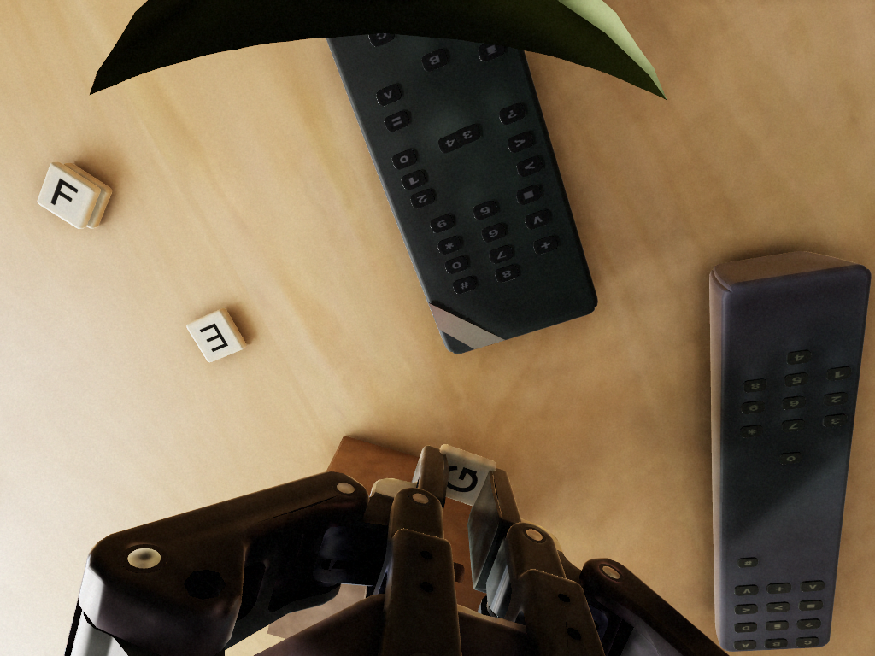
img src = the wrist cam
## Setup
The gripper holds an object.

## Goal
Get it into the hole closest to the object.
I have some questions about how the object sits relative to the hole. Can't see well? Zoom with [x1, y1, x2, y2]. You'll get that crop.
[340, 406, 590, 656]
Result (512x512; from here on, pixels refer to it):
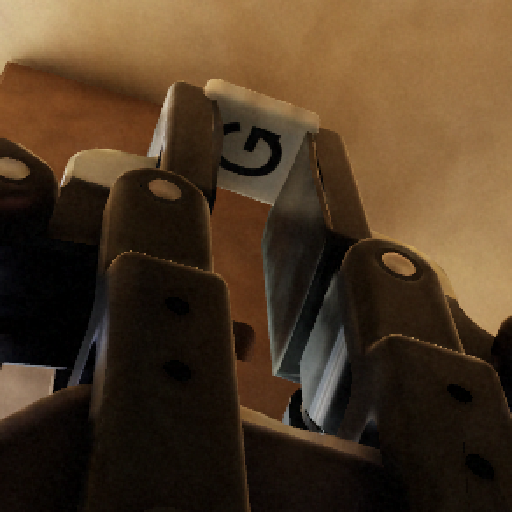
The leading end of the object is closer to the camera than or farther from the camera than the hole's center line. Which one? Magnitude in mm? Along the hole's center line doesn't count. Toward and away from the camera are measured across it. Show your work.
Leading end at (228, 183), hole at (189, 326)
Gap along the axis ≈ 25.4 mm
Pushed straight in, it lands at (187, 299)
Its miss has a component of 24.4 px farther from the camera
Scale that way ≈ 4.37 px/mm
Offset = 24.4 / 4.37 = 5.6 mm
=> farther, 5.6 mm
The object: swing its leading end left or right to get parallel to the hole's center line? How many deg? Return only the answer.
right, 4°
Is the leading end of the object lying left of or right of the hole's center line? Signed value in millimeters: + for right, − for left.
-1.8
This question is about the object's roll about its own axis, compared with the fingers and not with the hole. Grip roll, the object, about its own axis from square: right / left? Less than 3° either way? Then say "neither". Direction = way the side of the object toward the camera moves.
neither
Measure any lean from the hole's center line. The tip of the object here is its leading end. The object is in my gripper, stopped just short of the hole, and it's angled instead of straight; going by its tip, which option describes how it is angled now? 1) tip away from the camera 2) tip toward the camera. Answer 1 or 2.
1
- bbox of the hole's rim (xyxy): [120, 289, 256, 364]
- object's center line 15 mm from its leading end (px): (257, 118)
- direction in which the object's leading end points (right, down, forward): [-0.30, 0.84, 0.46]
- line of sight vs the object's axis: 47°
